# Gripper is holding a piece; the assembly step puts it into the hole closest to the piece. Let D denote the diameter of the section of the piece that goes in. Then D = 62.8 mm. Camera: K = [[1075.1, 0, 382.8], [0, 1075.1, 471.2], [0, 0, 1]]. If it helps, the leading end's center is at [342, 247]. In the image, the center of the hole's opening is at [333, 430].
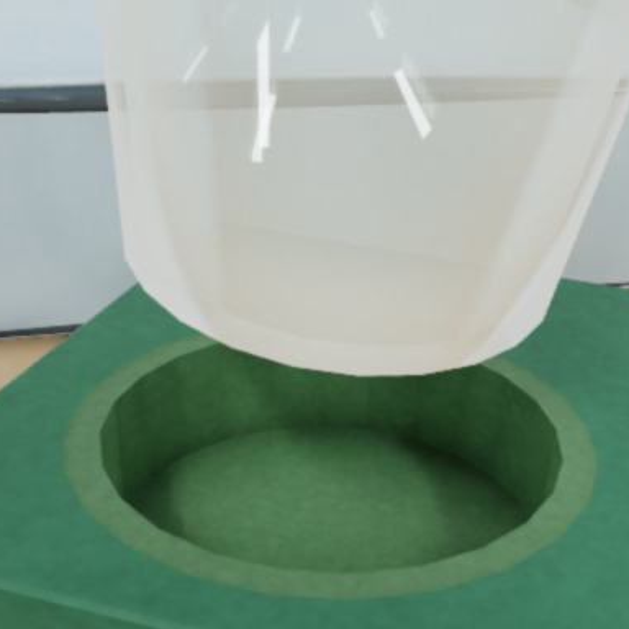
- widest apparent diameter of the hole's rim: 464 px
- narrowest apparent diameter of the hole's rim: 241 px
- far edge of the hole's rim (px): [337, 330]
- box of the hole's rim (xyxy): [99, 330, 562, 573]
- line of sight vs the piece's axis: 61 degrees
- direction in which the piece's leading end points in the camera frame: [-0.15, 0.74, 0.65]
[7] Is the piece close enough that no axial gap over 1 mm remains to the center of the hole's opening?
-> no
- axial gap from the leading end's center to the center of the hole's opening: 25 mm
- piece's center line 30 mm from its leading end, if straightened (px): [351, 18]
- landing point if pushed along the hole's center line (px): [336, 400]
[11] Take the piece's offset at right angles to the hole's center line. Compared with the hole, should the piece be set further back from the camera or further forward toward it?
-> Further forward
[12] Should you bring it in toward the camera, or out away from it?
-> In toward the camera
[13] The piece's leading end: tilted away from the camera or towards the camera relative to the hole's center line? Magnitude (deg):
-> away, 8 degrees
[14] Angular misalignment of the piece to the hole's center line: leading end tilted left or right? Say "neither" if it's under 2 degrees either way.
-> left
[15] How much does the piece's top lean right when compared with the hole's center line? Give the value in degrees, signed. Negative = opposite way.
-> 5
